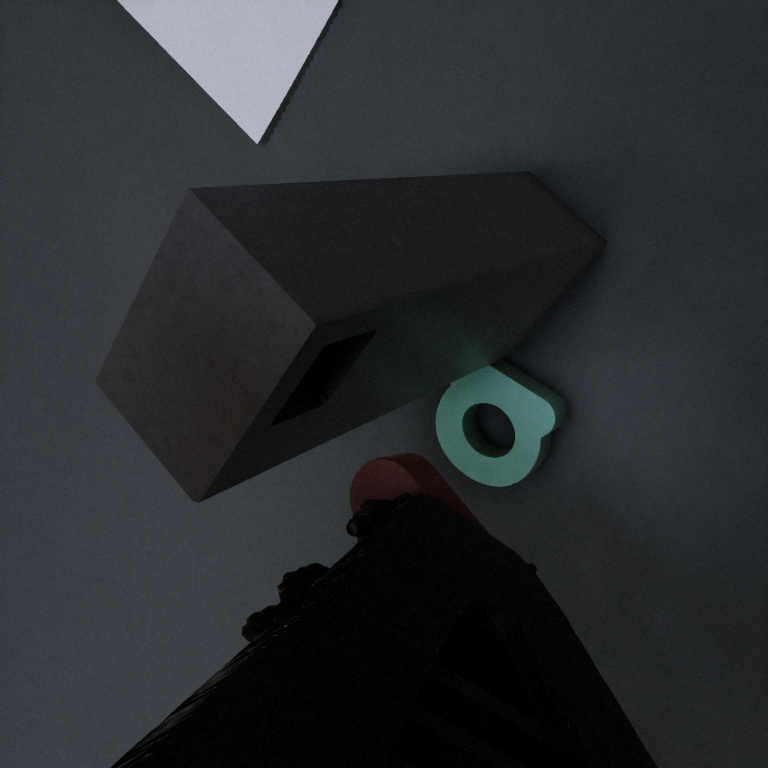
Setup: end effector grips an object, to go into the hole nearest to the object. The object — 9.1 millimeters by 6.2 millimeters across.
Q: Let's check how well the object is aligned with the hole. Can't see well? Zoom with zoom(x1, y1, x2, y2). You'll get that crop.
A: zoom(180, 290, 440, 550)
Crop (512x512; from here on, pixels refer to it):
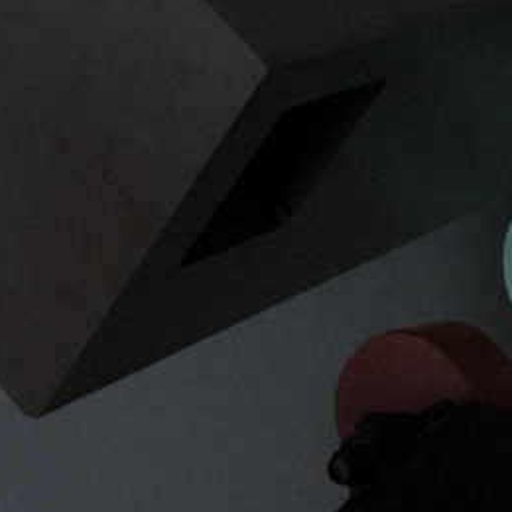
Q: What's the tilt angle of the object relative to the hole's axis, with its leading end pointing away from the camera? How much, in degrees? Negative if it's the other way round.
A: 6
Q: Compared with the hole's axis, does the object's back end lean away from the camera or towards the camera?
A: towards
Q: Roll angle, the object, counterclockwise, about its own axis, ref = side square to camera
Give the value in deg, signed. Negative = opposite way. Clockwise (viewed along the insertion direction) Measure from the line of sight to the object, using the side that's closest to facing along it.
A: 29
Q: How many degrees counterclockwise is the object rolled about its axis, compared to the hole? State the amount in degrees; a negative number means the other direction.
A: -9
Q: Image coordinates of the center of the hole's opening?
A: [284, 172]
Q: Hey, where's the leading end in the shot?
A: [381, 345]
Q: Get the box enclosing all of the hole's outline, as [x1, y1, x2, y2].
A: [174, 75, 392, 271]
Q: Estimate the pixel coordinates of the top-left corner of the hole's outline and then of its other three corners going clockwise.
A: [284, 109], [392, 75], [284, 225], [174, 271]
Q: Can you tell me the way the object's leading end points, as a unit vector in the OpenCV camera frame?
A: [-0.60, -0.72, 0.35]
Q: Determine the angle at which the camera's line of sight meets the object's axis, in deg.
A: 73°
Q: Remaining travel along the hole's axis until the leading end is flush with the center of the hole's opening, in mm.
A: 12 mm
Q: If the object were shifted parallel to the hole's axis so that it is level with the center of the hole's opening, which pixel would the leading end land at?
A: [251, 202]
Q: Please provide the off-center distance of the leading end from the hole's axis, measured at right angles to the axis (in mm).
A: 3 mm
